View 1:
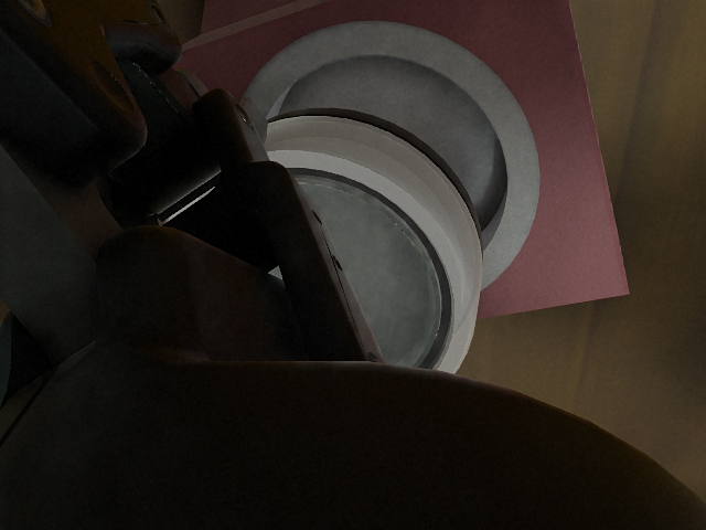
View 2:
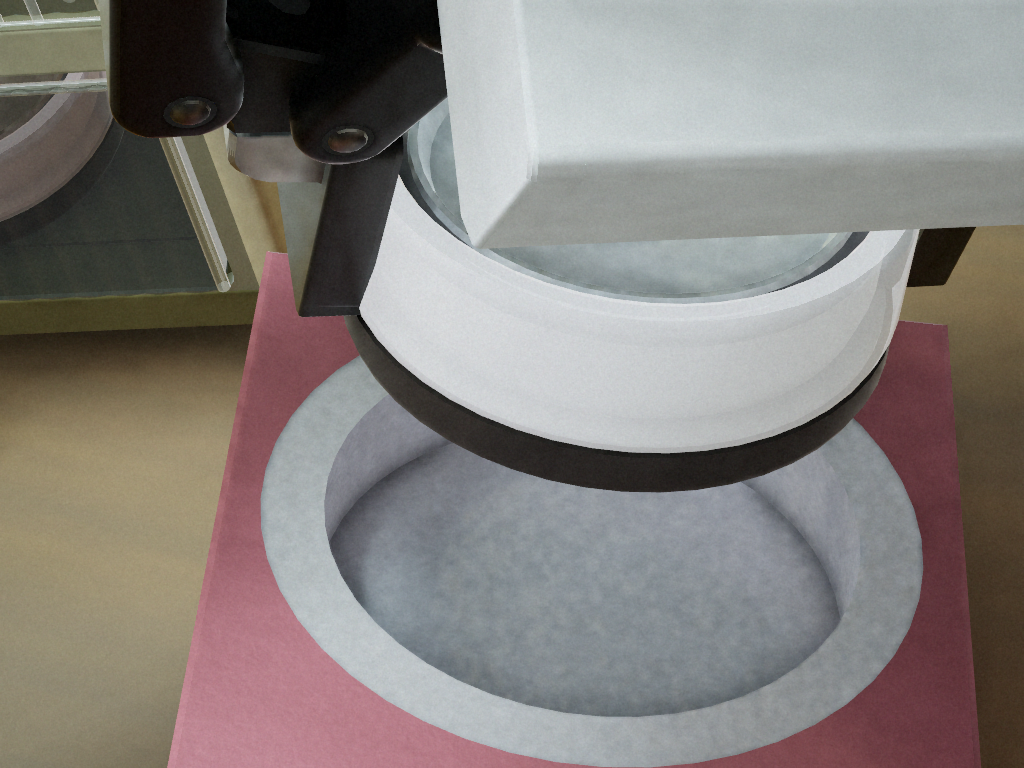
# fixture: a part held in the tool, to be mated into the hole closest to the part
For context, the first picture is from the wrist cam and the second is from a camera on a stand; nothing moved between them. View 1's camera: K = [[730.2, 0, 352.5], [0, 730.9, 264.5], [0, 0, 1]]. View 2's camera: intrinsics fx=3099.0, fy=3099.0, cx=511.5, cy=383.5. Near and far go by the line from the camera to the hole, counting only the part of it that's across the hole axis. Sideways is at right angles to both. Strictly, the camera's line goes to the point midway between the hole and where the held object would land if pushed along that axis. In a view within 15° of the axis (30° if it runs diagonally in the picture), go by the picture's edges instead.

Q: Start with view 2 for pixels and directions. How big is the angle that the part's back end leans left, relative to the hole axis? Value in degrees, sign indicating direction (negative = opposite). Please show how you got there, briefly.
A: Leading end at (613, 310)
10 mm back along its center line: (622, 249)
If it were straight, that would be at (621, 249)
The difference has a component of 0.5 px right
At about 7.91 px/mm, that's 0.5 / 7.91 = 0.1 mm
Its back end leans asin(0.1 / 10) = 1° that way, so its leading end points left
Answer: -1
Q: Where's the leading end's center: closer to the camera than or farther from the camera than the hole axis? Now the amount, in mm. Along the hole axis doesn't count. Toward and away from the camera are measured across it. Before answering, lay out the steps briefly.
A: View 2: leading end at (613, 310), hole at (593, 518)
View 1: leading end at (339, 245), hole at (377, 183)
Let g be the gap along the axis, d the offset away from view 2's camera, and s the offset to the right in view 2
s ≈ -1.4 mm
In view 2 it looks 26.8 mm out along the axis: 0.73 g + 0.68 d = 26.8
In view 1 it looks -1.8 mm across the axis (right is positive): -0.78 d - 0.63 s = -1.8
Solving: g = 33.5 mm, d = 3.4 mm
Answer: farther, 3.4 mm
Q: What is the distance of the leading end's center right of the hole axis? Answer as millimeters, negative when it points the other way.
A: -1.4
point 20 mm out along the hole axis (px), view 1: (362, 214)
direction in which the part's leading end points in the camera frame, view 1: [0.23, -0.48, 0.84]
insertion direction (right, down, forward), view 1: [0.22, -0.49, 0.84]
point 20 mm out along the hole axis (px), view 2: (609, 407)
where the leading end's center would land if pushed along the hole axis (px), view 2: (585, 499)
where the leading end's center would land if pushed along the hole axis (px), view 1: (366, 190)
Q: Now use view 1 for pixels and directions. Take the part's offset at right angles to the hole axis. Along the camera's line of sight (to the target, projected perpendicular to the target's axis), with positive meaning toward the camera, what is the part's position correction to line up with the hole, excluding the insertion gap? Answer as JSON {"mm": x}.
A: {"mm": 3.4}
